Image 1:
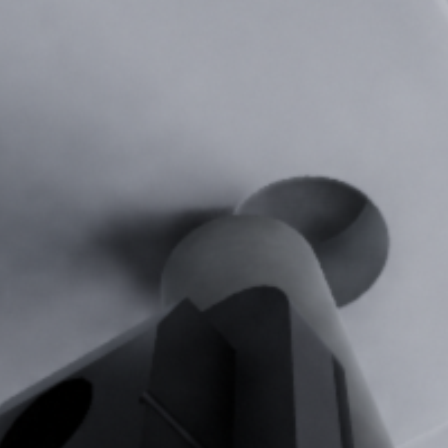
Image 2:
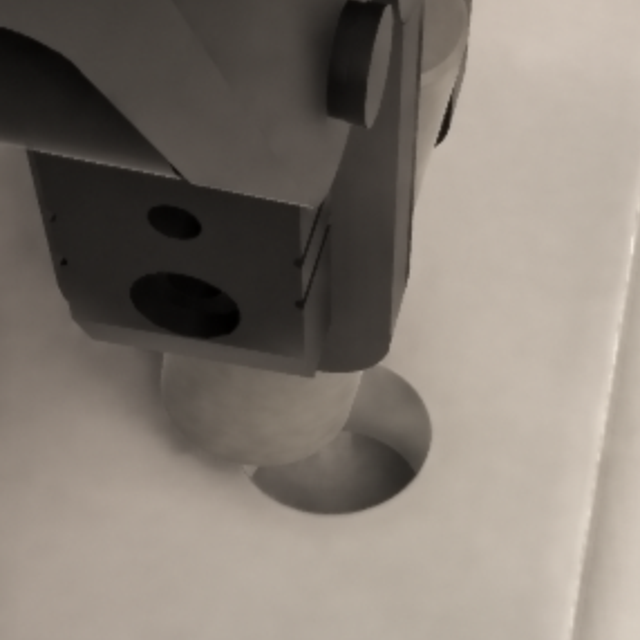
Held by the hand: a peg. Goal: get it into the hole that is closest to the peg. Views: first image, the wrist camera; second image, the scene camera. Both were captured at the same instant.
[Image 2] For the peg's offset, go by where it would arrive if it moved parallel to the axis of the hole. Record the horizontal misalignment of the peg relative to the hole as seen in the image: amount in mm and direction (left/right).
6.4 mm left
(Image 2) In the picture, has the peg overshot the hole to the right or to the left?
It has overshot to the left.
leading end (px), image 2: (258,390)
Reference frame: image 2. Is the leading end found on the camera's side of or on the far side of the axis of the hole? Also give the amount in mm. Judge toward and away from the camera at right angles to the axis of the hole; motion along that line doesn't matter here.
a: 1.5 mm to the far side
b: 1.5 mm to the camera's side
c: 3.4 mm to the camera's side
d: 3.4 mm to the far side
d
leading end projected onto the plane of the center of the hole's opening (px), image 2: (259,403)
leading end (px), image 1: (241,284)
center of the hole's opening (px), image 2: (334,431)
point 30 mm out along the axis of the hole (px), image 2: (334,223)
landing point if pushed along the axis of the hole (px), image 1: (241,272)
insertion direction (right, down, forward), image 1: [-0.10, -0.60, 0.79]
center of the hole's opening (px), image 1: (306,249)
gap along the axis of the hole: 2.1 mm
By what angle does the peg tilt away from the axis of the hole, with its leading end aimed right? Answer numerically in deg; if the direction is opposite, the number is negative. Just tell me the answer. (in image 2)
-9
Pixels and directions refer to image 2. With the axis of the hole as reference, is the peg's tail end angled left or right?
right
